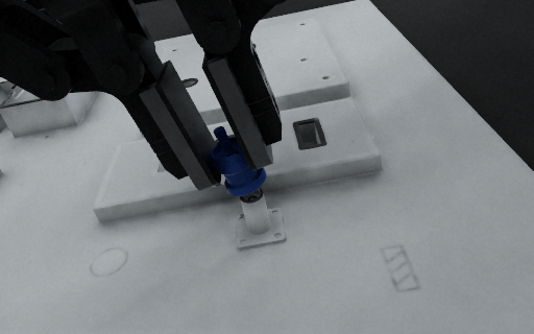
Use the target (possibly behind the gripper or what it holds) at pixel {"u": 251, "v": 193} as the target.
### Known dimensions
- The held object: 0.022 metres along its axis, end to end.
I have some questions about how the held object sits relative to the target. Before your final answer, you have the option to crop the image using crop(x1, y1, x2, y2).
crop(200, 80, 330, 210)
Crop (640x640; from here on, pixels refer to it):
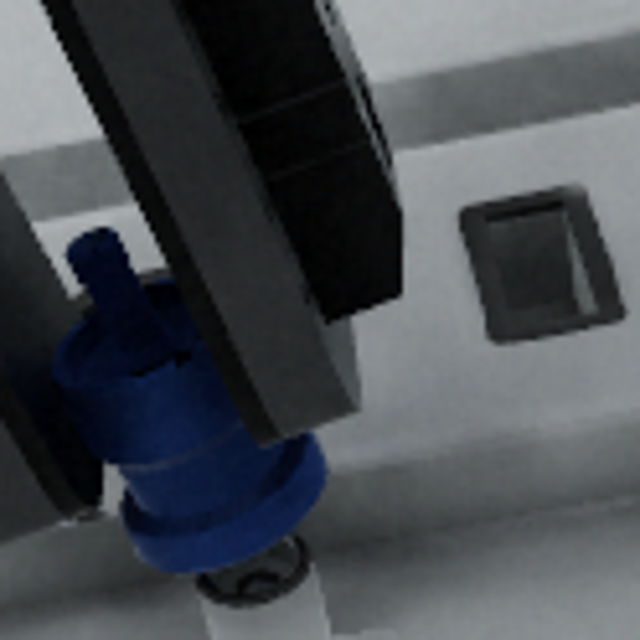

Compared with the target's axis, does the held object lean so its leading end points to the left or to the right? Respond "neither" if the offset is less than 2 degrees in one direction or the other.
Right

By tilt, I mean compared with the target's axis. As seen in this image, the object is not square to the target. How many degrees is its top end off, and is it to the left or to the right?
11 degrees, to the left

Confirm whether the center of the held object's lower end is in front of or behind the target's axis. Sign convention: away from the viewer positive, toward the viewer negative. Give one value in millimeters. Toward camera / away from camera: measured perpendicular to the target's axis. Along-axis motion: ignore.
0

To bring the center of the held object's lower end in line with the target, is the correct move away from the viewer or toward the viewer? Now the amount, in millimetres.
0 mm

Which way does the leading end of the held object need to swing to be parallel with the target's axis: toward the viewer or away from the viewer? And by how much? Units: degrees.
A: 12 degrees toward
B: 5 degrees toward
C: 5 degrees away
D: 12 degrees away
C

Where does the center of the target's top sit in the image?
(251, 561)

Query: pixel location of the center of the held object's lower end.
(233, 508)

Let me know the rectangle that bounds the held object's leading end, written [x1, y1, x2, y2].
[137, 441, 331, 578]

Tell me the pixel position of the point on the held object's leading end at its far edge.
(221, 456)

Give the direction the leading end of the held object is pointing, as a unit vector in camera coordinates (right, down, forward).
[0.38, 0.78, 0.50]

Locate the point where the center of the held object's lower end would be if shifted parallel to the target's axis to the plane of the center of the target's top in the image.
(246, 559)

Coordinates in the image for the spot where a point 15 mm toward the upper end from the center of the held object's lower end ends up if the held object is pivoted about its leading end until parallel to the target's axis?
(186, 326)
